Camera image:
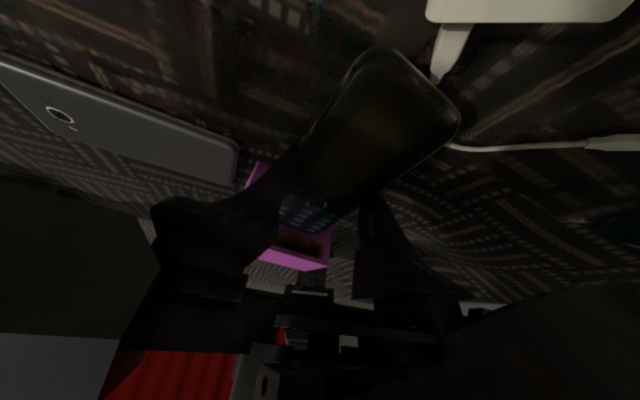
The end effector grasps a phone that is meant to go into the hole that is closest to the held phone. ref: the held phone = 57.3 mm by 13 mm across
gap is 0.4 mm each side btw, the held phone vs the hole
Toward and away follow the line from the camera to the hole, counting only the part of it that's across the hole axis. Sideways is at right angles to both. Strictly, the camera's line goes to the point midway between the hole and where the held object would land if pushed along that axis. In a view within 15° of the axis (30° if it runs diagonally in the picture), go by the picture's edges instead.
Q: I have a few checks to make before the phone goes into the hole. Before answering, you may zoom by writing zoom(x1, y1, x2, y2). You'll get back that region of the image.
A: zoom(170, 40, 520, 390)
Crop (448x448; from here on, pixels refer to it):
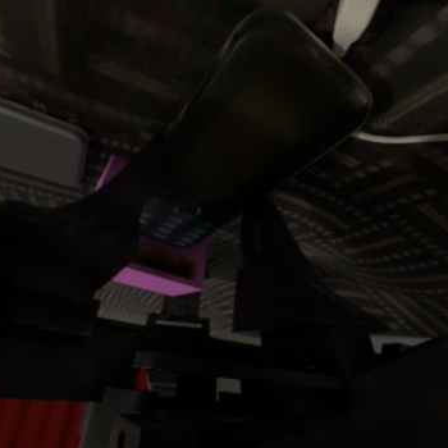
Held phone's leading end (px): (153, 233)
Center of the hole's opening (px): (157, 258)
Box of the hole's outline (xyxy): [113, 236, 193, 279]
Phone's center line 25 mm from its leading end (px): (169, 217)
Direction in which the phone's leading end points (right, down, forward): [-0.52, 0.50, 0.69]
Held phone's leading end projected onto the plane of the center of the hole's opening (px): (151, 235)
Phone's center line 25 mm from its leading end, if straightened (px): (169, 221)
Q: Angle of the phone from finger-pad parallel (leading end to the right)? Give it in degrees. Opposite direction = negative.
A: 0
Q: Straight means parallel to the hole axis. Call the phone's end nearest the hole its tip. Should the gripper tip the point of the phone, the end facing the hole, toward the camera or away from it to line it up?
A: Away from it
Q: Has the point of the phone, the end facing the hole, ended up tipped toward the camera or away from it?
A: Toward the camera
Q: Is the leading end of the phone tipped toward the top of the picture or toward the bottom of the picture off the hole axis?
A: Down
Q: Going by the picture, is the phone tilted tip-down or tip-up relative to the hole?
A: tip-down
